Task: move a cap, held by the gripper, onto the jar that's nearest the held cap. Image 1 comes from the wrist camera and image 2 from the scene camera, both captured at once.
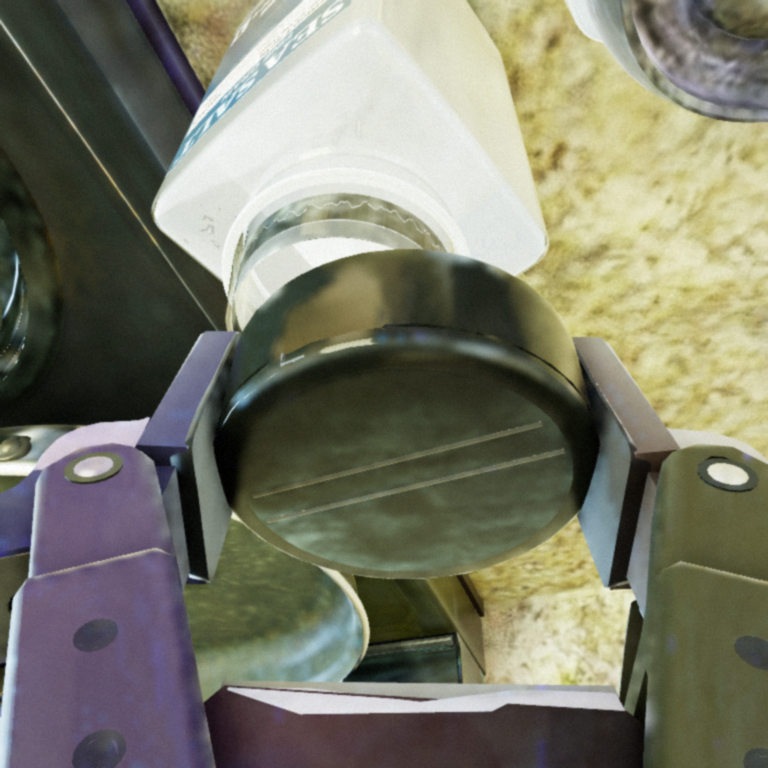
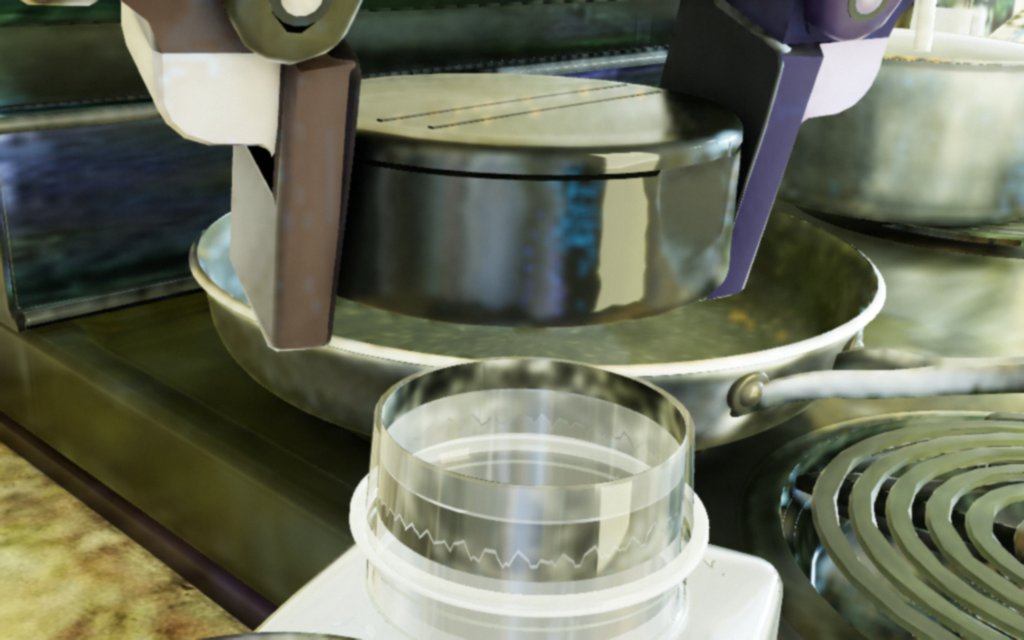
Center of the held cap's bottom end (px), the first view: (404, 388)
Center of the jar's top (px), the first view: (343, 331)
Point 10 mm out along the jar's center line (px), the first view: (340, 364)
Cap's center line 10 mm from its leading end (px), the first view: (404, 435)
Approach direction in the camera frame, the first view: [0.02, -0.71, 0.70]
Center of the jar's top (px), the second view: (534, 414)
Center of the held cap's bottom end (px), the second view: (511, 255)
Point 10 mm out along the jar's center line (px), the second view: (537, 353)
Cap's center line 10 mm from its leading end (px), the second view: (514, 178)
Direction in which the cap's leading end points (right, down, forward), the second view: [-0.04, 0.94, 0.34]
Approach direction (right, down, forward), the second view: [-0.04, 0.94, 0.33]
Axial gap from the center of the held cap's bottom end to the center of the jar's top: 30.4 mm
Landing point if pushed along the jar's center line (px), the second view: (502, 469)
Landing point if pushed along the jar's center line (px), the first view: (404, 275)

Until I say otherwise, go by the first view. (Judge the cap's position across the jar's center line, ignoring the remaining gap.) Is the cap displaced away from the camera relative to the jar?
No

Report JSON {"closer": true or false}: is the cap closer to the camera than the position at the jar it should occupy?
{"closer": true}
